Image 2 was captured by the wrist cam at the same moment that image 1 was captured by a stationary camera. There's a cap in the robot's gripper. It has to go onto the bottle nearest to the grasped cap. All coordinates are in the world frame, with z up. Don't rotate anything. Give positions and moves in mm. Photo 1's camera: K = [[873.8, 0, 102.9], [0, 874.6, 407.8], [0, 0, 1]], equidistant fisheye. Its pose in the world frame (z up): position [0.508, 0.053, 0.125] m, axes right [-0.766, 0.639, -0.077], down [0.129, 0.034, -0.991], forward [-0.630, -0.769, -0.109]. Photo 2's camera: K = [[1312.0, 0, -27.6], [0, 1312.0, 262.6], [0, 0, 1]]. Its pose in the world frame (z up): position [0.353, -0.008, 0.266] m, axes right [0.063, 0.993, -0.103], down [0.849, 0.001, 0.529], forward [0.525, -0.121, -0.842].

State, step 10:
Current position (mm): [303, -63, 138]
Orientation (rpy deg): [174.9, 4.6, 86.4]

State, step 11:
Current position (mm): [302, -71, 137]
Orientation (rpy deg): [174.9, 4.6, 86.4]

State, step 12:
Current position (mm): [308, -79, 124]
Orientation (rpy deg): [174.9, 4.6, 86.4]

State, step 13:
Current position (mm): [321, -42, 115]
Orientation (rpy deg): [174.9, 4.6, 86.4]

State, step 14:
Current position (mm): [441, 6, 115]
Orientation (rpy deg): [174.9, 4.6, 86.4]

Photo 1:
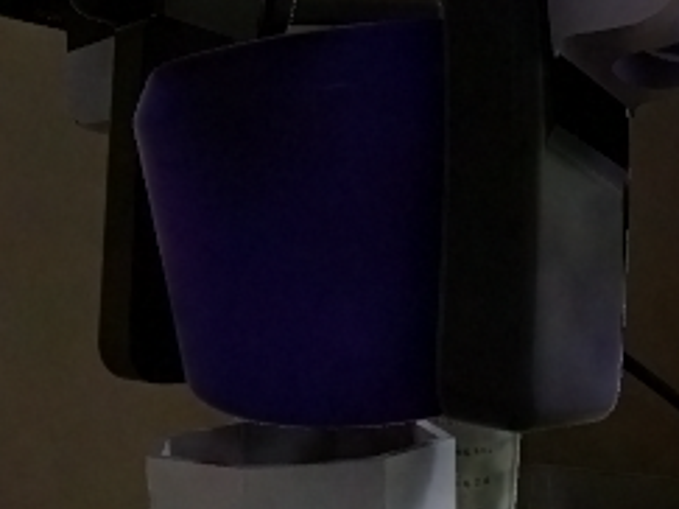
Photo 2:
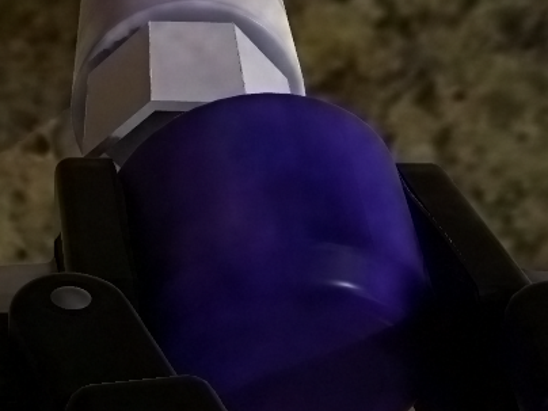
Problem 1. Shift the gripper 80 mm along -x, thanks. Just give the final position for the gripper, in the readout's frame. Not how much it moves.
[361, 6, 115]

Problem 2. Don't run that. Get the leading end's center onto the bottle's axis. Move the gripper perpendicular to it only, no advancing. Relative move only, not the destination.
[4, -7, 0]

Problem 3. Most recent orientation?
[174.9, 4.6, 86.4]

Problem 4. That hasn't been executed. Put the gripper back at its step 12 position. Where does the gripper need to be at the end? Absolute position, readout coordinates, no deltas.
[308, -79, 124]
